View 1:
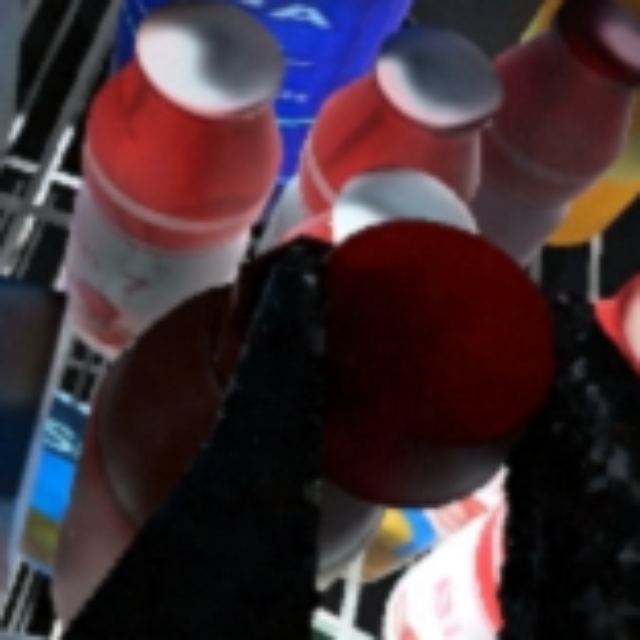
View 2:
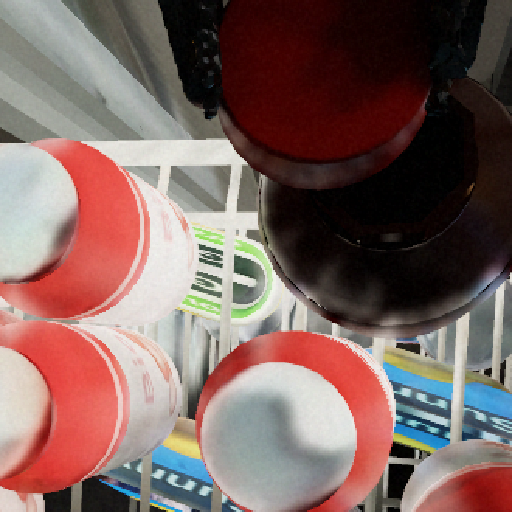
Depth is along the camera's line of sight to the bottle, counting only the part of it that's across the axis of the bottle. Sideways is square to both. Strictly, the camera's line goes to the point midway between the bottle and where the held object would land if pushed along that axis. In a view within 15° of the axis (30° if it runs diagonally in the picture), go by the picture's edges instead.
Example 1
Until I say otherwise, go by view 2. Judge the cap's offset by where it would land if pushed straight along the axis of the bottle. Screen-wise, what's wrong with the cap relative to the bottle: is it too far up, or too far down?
It's too far up on the screen.

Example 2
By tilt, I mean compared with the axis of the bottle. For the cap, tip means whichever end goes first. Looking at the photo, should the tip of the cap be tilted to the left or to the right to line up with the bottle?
To the right.

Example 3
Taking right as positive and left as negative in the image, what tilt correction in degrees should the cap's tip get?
4.9°

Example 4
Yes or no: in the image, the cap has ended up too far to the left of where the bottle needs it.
Yes

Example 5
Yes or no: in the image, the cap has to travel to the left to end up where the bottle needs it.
No
